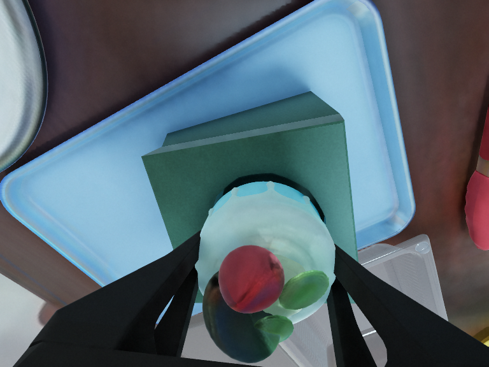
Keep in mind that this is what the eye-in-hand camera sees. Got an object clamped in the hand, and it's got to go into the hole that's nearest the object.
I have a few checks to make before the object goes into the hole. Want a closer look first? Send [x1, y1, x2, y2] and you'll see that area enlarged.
[120, 77, 410, 367]
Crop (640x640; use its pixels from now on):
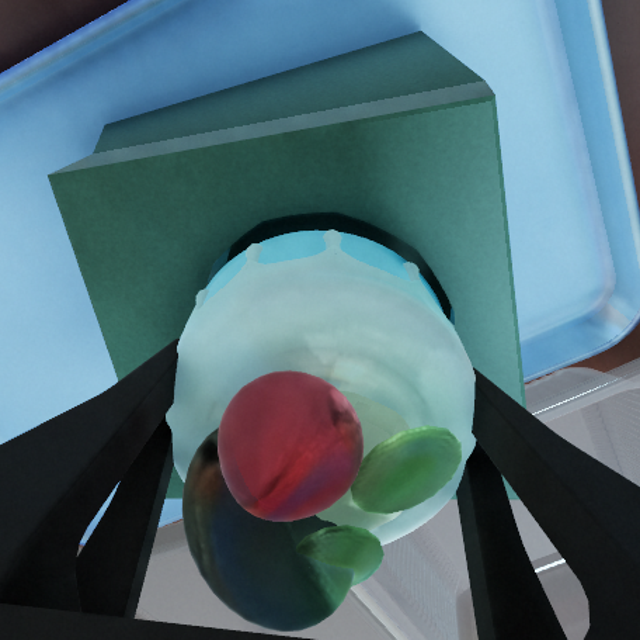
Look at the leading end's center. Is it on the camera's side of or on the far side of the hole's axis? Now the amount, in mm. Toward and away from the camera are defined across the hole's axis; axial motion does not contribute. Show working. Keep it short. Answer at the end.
Leading end at (317, 352), hole at (322, 333)
Gap along the axis ≈ 8.8 mm
Pushed straight in, it lands at (322, 334)
Its miss has a component of 1.4 px away from the camera
Scale that way ≈ 3.19 px/mm
Offset = 1.4 / 3.19 = 0.4 mm
Answer: far side, 0.4 mm
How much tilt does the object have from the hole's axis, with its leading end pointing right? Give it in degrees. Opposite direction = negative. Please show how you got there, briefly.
Leading end at (317, 352)
50 mm back along its center line: (320, 496)
If it were straight, that would be at (272, 499)
The difference has a component of 45.1 px right
At about 5.62 px/mm, that's 45.1 / 5.62 = 8.0 mm
Its tail end leans asin(8.0 / 50) = 9° that way, so its leading end points left
Answer: -9
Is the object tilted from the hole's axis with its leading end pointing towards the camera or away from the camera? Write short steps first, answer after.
Leading end at (317, 352)
50 mm back along its center line: (320, 496)
If it were straight, that would be at (272, 499)
The difference has a component of 15.2 px towards the camera
At about 4.16 px/mm, that's 15.2 / 4.16 = 3.7 mm
Its tail end leans asin(3.7 / 50) = 4° that way, so its leading end points away from the camera
Answer: away
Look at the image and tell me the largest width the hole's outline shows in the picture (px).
258 px
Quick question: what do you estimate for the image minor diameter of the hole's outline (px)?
219 px
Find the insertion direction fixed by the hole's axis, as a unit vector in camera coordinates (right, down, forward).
[0.23, -0.36, 0.91]
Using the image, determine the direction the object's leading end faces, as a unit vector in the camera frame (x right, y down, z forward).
[0.06, -0.33, 0.94]
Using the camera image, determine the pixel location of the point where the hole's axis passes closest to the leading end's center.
(317, 350)
